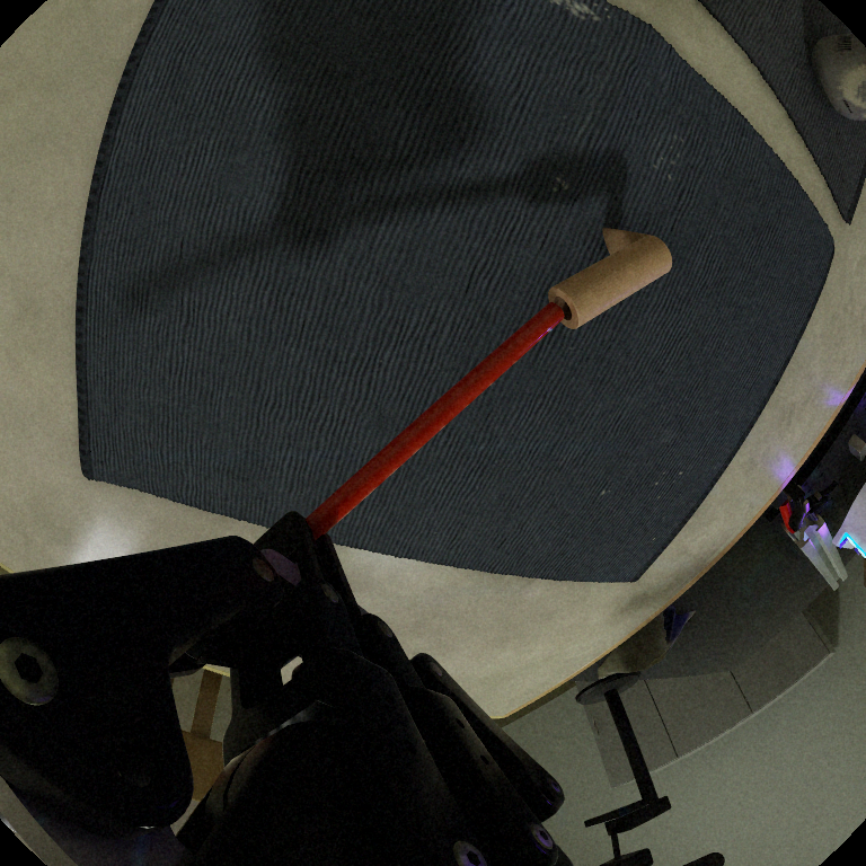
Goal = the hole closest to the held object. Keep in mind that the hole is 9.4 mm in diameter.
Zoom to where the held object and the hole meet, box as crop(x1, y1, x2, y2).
crop(490, 260, 610, 380)
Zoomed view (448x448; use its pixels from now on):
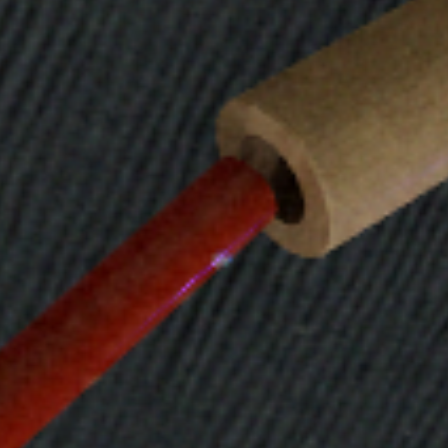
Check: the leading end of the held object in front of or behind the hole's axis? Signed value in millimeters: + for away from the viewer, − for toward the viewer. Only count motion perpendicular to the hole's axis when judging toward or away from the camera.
+0.4
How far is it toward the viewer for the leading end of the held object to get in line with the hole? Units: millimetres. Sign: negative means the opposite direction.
+0.4
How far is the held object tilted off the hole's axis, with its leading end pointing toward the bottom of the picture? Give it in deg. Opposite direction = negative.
-9
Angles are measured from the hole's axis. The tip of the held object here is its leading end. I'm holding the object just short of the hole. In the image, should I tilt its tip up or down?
Down
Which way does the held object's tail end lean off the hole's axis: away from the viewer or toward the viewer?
Toward
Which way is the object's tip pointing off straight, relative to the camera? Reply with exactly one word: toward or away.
away
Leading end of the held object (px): [246, 189]
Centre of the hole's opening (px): [271, 180]
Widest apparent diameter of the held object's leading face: 81 px
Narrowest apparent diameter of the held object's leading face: 42 px
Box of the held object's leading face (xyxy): [215, 155, 277, 222]
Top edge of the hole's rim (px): [244, 136]
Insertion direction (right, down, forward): [0.84, -0.54, 0.02]
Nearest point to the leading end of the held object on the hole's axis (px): [250, 193]
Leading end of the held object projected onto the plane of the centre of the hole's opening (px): [267, 176]
